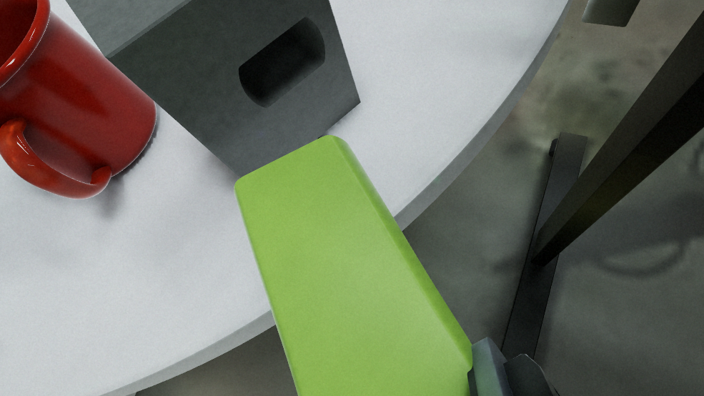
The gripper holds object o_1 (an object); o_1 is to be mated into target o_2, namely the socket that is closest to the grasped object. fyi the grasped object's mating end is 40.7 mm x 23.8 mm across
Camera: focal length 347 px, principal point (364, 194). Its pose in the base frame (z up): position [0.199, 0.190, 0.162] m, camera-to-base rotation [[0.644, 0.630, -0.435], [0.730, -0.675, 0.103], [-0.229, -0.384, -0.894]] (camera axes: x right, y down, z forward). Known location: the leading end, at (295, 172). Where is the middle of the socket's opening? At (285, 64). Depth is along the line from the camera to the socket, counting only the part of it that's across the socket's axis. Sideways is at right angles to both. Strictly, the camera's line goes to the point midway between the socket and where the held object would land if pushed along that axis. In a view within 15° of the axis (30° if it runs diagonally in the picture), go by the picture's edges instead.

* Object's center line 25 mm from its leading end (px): (326, 242)
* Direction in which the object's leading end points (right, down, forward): [-0.43, -0.82, 0.37]
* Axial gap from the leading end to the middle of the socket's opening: 59.1 mm
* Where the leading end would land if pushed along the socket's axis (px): (209, 80)
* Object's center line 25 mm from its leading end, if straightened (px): (344, 226)

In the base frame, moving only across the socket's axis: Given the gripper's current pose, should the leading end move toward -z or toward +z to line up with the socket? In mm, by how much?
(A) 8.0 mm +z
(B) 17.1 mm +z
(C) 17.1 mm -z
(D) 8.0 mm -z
C

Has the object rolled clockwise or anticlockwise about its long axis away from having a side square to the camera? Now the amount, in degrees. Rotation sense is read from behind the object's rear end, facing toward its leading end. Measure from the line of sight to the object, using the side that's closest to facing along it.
7° anticlockwise

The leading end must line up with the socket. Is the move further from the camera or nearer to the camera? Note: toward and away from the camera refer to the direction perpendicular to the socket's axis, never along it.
Further

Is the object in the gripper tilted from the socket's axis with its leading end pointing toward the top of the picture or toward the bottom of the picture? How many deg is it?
17° up

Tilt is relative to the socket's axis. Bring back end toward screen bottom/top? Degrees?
Toward screen top, 17°

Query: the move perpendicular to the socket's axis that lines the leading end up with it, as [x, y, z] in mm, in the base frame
[0.0, 28.7, -17.1]

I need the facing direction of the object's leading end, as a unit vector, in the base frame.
[-0.96, 0.28, 0.09]
